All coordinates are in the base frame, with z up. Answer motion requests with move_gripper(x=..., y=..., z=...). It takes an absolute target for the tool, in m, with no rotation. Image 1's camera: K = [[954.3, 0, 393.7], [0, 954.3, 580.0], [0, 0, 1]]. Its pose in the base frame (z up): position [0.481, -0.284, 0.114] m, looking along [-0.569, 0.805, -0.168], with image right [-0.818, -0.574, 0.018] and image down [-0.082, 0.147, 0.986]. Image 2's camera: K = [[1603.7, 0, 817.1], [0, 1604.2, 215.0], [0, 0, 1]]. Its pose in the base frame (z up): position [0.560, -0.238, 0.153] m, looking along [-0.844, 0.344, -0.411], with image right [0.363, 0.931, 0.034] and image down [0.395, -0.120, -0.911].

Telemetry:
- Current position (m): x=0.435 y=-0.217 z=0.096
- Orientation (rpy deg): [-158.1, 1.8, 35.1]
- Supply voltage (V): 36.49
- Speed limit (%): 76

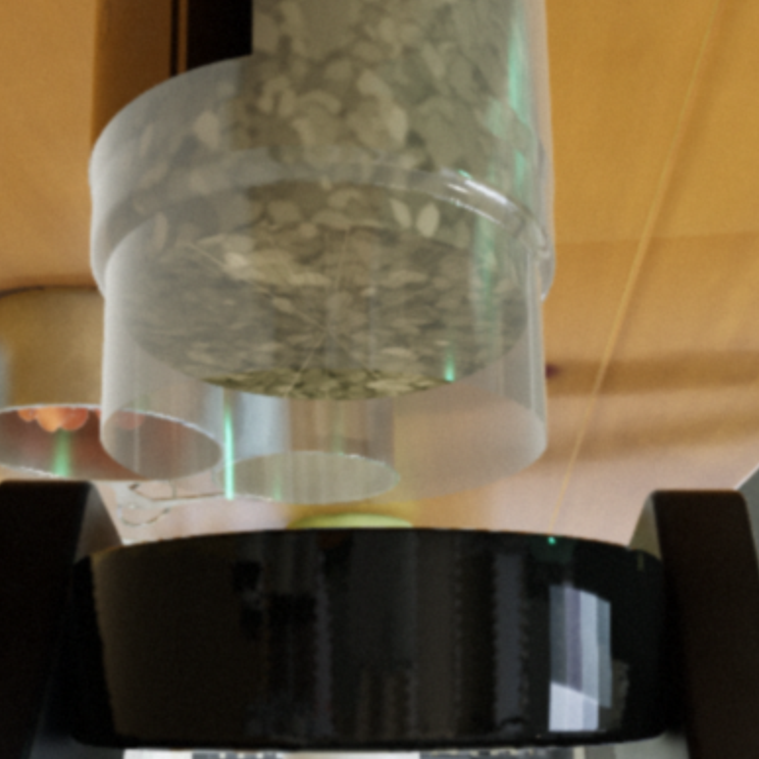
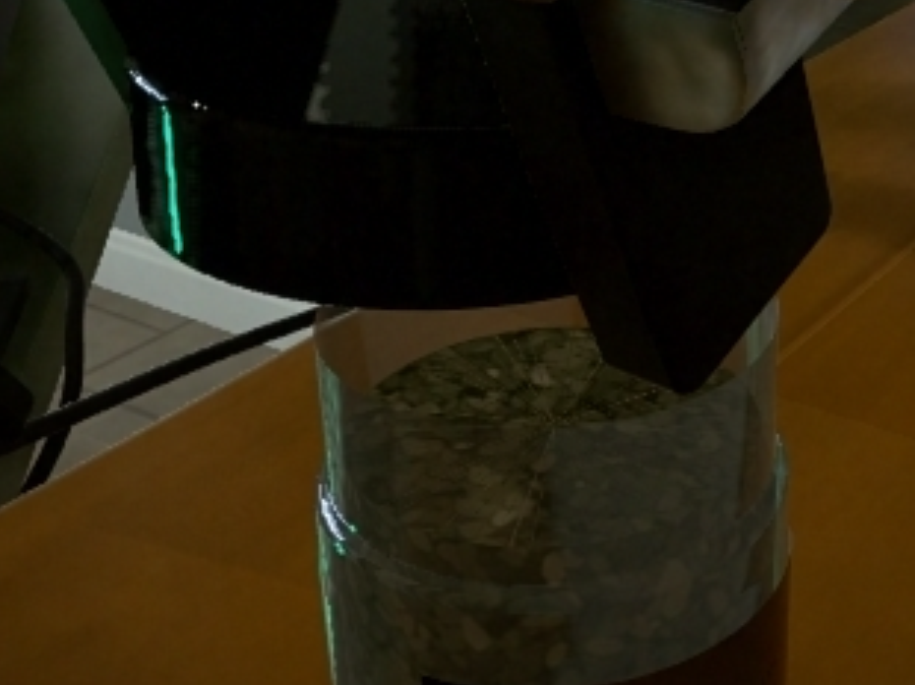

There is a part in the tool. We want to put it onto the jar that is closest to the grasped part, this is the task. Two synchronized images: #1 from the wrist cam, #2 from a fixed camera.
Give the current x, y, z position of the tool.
x=0.435 y=-0.217 z=0.096

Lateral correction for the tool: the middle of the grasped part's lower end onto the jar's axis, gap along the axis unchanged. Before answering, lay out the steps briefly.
Now at x=0.435 y=-0.217 z=0.096
Move by x=-0.001 y=0.009 z=0.000
x: 0.435 - 0.001 = 0.434
y: -0.217 + 0.009 = -0.208
z: 0.096 + 0.000 = 0.096
=> move_gripper(x=0.434, y=-0.208, z=0.096)
